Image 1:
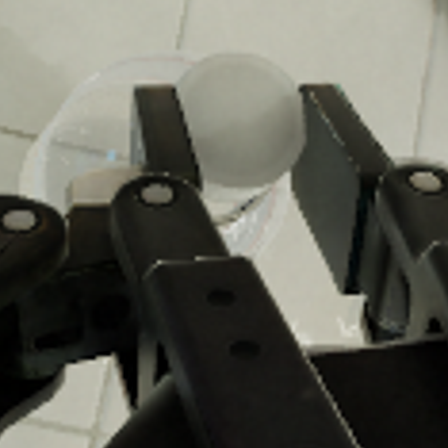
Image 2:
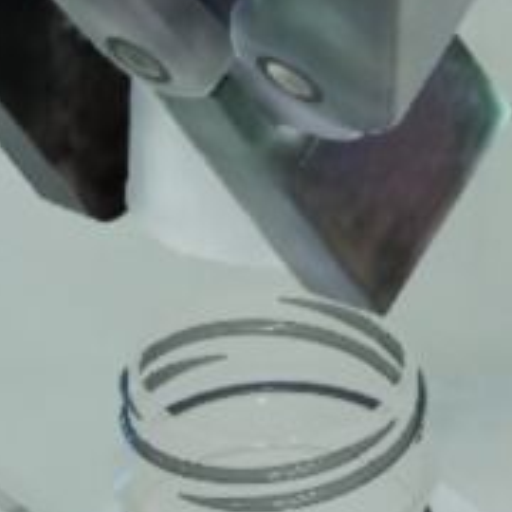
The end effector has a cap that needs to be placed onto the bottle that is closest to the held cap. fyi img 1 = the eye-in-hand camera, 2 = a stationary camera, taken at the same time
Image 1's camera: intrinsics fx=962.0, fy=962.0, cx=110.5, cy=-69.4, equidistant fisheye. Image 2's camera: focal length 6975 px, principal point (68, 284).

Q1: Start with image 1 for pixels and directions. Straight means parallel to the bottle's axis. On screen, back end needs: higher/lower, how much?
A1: Lower, 7°
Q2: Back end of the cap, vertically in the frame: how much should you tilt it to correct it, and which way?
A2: 7°, down
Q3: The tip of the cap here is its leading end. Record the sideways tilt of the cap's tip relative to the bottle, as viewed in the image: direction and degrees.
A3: Right, 3°
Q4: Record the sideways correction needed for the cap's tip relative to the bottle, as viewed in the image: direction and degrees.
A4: Left, 3°
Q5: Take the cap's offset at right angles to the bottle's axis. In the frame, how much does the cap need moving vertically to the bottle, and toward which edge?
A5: 4.1 mm, toward the bottom edge
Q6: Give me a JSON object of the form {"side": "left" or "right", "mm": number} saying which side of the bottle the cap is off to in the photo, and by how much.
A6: {"side": "left", "mm": 1.9}
